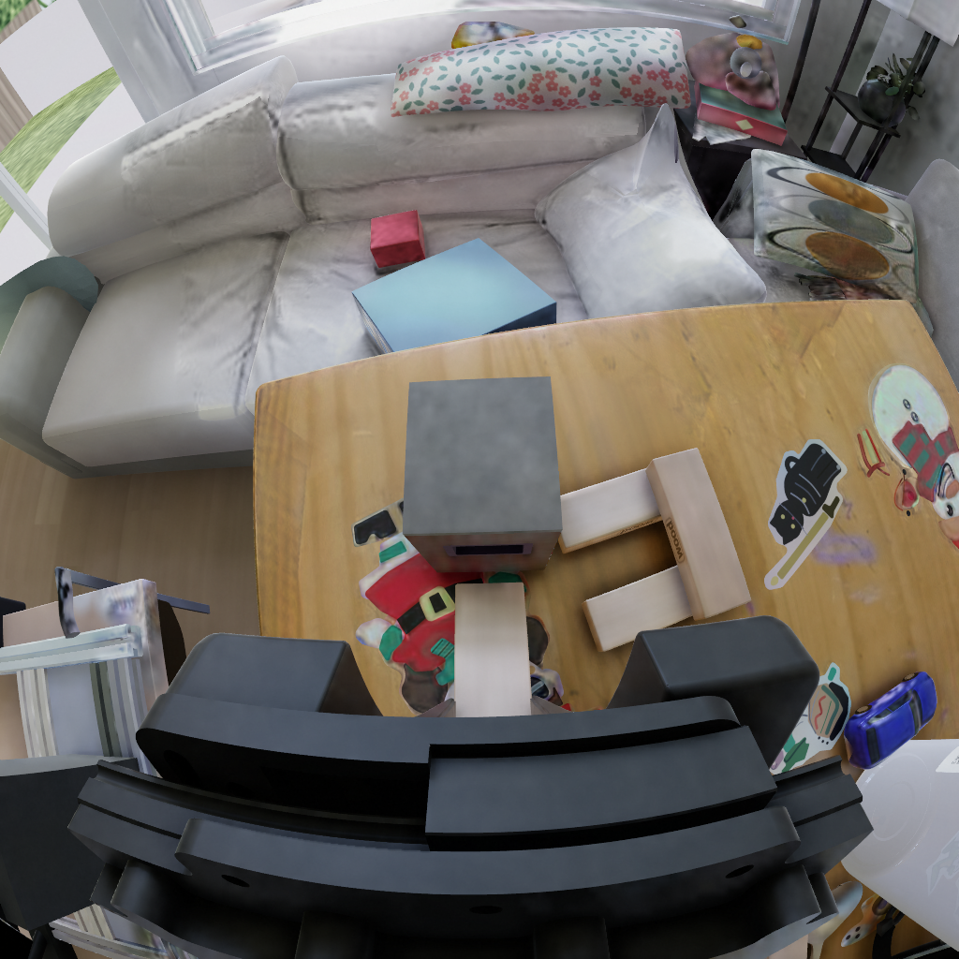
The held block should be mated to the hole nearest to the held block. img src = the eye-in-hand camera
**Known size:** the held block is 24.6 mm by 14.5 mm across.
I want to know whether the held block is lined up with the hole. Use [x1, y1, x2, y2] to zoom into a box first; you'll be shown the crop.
[350, 480, 590, 720]
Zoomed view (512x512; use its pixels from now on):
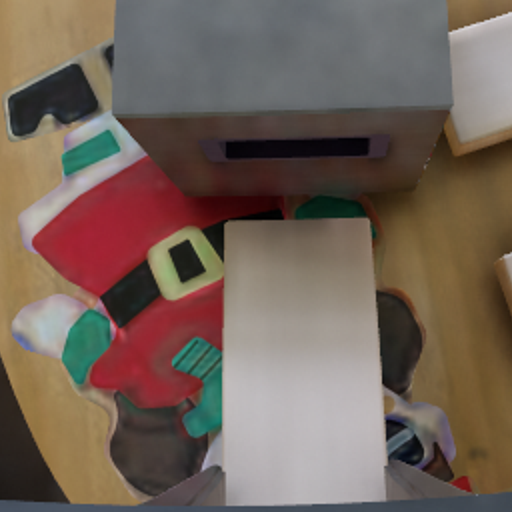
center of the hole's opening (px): (295, 148)
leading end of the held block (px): (297, 238)
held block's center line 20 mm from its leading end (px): (300, 342)
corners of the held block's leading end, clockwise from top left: (224, 218), (370, 215), (365, 256), (229, 259)
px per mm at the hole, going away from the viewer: 1.1
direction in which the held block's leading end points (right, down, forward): [-0.02, -0.73, 0.68]
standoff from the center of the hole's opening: 16 mm
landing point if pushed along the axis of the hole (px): (295, 151)
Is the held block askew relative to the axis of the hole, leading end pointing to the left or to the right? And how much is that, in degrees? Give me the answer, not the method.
left, 1°
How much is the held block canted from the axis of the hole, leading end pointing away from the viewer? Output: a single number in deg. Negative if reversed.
23
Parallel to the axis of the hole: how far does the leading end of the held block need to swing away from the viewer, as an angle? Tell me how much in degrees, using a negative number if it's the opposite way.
-23
